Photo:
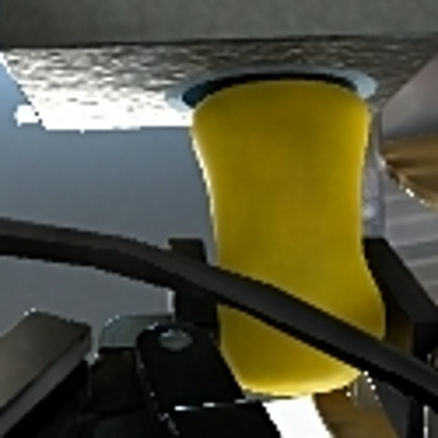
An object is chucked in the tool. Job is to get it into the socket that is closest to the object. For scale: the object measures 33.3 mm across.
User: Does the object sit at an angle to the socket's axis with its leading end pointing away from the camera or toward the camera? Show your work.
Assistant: If it were straight, the object would be seen about 76° from end-on
It's seen about 72° from end-on
Its tail end leans 76 - 72 = 4° toward the camera, so its leading end points away from the camera
Final answer: Away
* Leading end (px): (276, 106)
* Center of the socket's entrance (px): (267, 95)
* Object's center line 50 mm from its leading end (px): (295, 383)
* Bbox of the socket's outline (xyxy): [182, 71, 357, 116]
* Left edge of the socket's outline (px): (181, 101)
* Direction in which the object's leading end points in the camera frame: [0.00, -0.94, 0.35]
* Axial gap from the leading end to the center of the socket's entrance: 3.2 mm
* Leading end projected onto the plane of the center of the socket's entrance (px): (275, 90)
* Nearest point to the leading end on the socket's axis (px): (268, 111)
